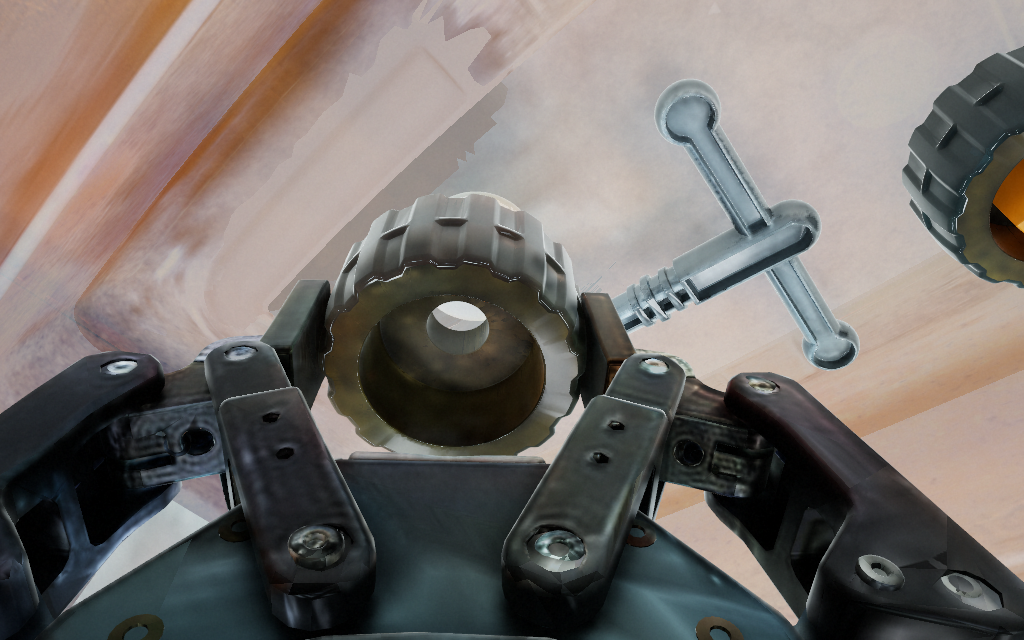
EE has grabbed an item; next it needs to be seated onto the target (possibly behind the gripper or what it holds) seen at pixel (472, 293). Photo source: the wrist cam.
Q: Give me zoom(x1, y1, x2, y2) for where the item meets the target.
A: zoom(300, 130, 630, 460)
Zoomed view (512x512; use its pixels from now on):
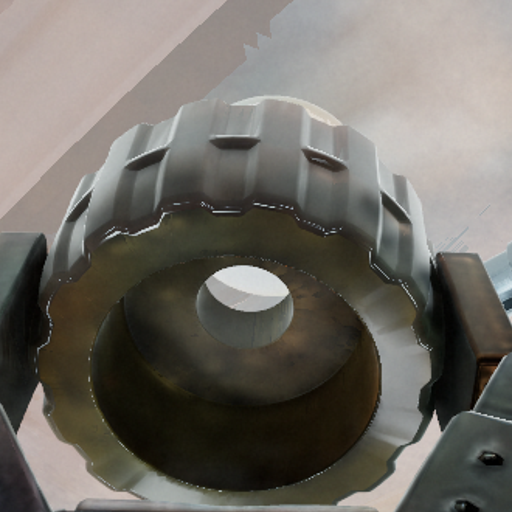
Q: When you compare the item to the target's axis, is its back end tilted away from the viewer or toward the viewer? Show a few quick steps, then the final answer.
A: If it were straight, the item would be seen about 36° from end-on
It's seen about 30° from end-on
Its back end leans 36 - 30 = 6° toward the viewer, so its leading end points away from the viewer
Answer: toward
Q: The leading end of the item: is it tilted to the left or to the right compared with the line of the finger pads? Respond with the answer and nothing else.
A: right
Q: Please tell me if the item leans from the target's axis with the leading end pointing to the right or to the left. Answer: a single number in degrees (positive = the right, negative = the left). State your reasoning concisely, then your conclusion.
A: Leading end at (249,269)
30 mm back along its center line: (236,375)
If it were straight, that would be at (232,392)
The difference has a component of 2.2 px to the right
At about 7.05 px/mm, that's 2.2 / 7.05 = 0.3 mm
Its back end leans asin(0.3 / 30) = 1° that way, so its leading end points to the left
Answer: -1
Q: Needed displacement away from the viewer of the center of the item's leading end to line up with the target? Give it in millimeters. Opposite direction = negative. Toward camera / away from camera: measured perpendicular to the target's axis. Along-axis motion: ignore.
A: +0.1
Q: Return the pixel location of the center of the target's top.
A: (267,252)
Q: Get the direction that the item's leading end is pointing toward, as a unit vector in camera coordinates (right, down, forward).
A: [0.00, -0.52, 0.85]
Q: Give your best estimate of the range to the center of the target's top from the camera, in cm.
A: 17.8 cm
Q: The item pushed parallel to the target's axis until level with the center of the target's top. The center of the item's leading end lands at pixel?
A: (252,250)
